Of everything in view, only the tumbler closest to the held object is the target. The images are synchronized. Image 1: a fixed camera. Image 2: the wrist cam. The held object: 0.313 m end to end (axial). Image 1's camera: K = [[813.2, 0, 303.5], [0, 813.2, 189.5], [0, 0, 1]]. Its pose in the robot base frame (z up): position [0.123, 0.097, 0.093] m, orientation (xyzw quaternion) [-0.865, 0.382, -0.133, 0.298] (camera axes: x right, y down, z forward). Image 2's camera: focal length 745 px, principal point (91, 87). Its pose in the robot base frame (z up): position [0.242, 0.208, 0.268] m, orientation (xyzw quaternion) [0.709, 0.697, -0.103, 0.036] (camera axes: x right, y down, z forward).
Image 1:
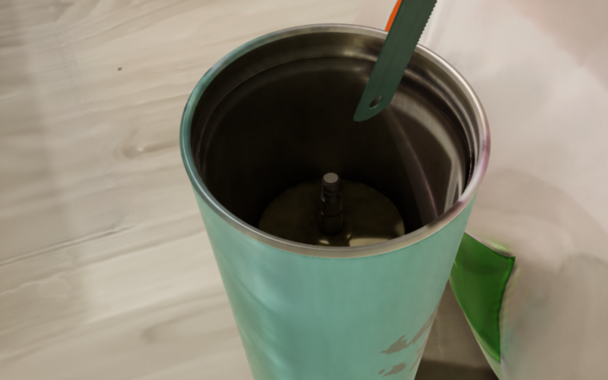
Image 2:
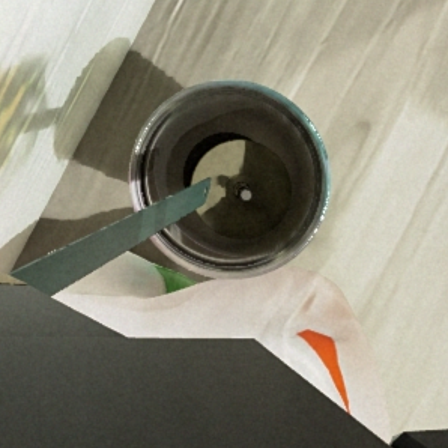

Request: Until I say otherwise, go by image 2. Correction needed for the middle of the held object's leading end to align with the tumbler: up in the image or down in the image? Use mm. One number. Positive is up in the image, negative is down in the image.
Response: +4.3

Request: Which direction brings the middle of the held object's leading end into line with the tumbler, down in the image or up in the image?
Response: Up

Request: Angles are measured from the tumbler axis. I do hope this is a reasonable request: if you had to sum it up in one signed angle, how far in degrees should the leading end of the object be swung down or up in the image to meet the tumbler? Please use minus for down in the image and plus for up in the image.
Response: -5°

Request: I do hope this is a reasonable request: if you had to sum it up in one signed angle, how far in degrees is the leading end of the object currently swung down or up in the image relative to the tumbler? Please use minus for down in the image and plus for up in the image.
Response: +5°

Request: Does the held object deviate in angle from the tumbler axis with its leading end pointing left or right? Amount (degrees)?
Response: Right, 11°

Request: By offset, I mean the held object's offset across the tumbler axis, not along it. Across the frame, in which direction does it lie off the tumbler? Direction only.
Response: left

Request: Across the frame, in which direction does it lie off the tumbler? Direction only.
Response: left
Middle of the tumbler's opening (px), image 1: (334, 124)
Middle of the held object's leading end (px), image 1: (366, 118)
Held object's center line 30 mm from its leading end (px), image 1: (397, 48)
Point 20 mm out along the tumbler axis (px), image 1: (337, 75)
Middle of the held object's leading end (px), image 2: (209, 187)
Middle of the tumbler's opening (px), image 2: (227, 178)
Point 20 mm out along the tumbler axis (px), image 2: (226, 179)
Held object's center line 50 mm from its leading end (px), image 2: (179, 204)
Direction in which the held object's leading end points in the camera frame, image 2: [0.39, 0.00, 0.92]
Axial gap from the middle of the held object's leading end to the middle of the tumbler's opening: 4.9 mm
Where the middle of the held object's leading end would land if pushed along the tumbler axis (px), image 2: (209, 187)
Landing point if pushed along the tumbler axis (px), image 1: (365, 130)

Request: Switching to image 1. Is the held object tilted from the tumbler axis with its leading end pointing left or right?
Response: Left
